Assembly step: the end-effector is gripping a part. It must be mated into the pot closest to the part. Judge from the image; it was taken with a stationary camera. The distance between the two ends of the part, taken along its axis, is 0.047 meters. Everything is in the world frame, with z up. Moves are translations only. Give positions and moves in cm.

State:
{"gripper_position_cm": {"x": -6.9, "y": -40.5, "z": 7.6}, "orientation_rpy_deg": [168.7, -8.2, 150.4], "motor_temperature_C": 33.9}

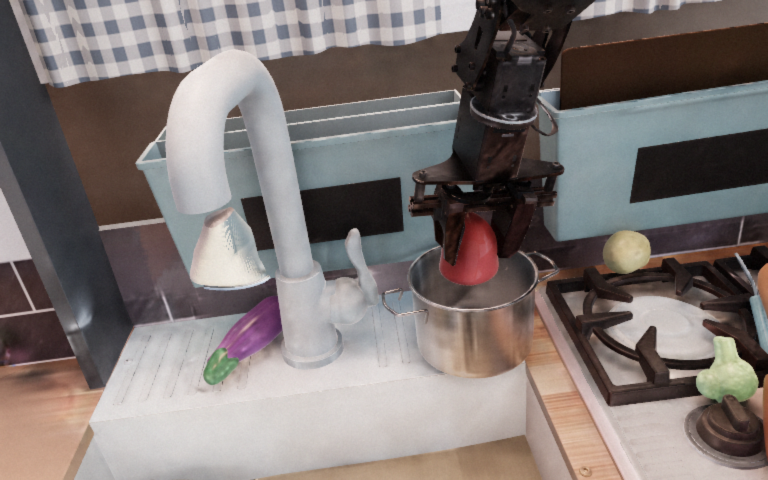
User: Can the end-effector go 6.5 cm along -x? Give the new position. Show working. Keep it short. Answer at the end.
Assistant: Now at {"x": -6.9, "y": -40.5, "z": 7.6}
Move by {"x": -6.5, "y": 0.0, "z": 0.0}
x: -6.9 - 6.5 = -13.4
y: -40.5 + 0.0 = -40.5
z: 7.6 + 0.0 = 7.6
Answer: {"x": -13.4, "y": -40.5, "z": 7.6}
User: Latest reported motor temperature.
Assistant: 33.9 C
